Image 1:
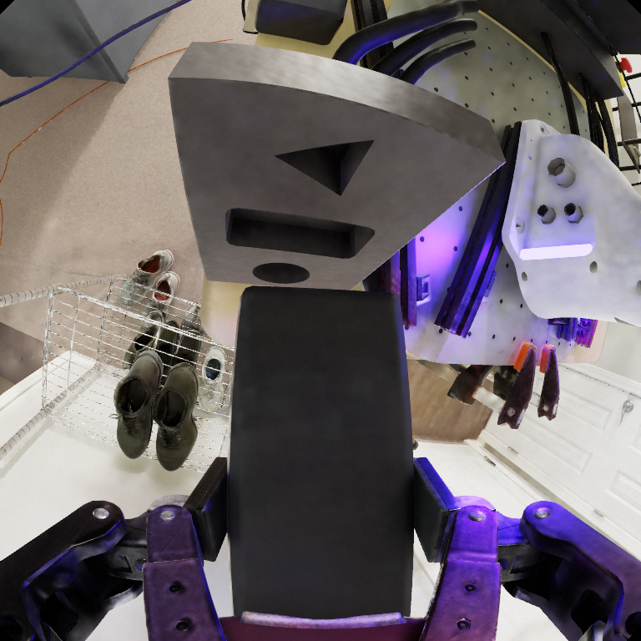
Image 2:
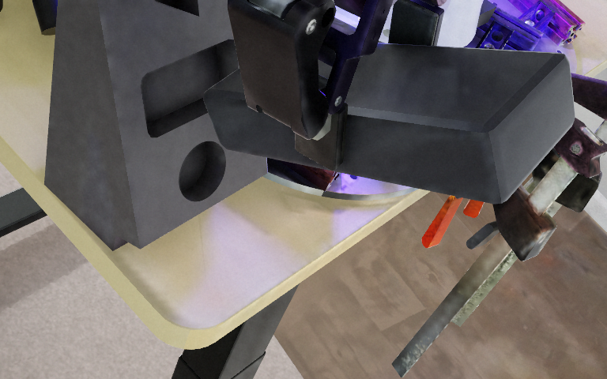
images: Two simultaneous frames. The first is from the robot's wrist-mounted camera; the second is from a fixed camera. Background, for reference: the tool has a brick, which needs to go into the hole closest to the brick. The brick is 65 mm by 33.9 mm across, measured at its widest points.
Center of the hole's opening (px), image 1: (297, 236)
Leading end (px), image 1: (319, 303)
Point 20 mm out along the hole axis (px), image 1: (295, 275)
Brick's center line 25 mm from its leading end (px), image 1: (319, 358)
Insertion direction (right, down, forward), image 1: [0.02, -0.98, 0.22]
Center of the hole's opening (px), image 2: (193, 87)
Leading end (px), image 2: (251, 91)
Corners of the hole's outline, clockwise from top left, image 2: (139, 76), (235, 36), (240, 96), (149, 141)
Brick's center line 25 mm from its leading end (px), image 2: (286, 95)
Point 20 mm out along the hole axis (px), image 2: (219, 97)
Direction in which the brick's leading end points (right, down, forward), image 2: [-0.73, -0.17, 0.67]
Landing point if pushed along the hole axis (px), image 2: (207, 76)
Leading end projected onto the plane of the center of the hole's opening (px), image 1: (320, 236)

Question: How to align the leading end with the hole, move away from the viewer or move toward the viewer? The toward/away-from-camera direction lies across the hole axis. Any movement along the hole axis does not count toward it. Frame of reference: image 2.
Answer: Toward

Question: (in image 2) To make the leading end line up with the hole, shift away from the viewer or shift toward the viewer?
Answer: Toward

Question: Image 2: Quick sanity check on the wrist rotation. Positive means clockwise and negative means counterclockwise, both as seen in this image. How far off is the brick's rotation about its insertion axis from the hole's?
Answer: -9°

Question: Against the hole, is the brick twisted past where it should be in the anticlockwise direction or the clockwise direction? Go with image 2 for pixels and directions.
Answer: anticlockwise

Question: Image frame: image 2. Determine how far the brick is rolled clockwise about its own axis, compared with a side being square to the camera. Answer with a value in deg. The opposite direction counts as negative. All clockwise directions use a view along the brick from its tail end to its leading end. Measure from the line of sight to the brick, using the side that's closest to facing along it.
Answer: -34

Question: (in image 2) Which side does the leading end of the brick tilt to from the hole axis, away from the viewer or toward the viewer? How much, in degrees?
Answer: 7 deg away

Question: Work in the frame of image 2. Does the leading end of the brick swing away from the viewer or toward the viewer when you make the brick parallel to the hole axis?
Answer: Toward

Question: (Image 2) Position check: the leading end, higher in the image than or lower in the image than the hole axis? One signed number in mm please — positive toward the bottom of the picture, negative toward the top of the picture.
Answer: -8

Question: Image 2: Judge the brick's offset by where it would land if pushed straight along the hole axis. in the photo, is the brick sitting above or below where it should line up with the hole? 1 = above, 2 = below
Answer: 1

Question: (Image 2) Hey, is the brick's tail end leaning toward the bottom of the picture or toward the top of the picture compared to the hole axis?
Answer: Up

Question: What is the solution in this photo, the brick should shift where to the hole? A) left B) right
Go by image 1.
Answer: A

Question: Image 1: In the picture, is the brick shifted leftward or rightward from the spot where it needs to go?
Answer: It's shifted rightward.

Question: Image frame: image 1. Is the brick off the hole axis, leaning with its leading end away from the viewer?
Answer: Yes

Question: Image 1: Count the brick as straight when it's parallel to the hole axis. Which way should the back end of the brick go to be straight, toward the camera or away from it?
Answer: Away from the camera, by 11°.
